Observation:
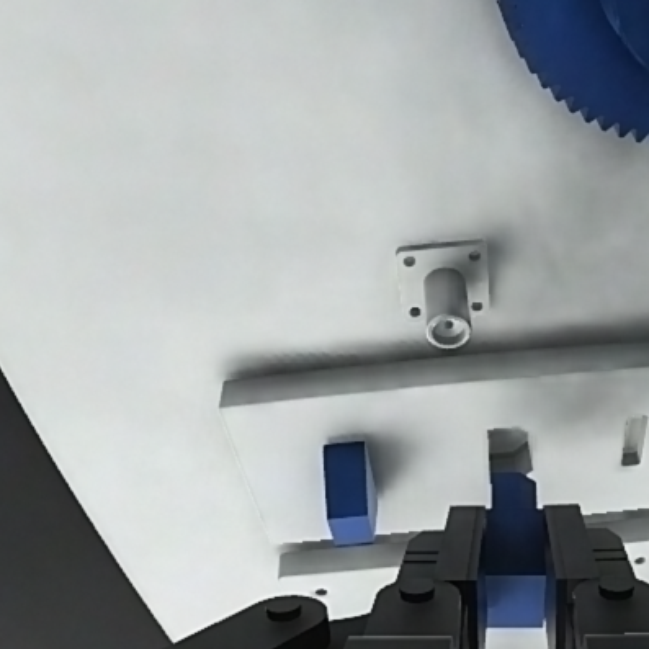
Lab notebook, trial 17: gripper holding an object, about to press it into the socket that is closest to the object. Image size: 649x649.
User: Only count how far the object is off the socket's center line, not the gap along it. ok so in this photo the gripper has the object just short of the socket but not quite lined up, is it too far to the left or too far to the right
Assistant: too far to the left
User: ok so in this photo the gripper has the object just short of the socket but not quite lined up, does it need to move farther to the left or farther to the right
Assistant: farther to the right
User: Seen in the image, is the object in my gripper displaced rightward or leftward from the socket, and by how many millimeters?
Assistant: Leftward, 1.0 mm
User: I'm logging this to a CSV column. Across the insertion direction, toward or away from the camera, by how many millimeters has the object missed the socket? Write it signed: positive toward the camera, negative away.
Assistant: 5.2
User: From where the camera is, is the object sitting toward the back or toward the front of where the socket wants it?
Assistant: front
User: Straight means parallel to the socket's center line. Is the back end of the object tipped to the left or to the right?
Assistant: left
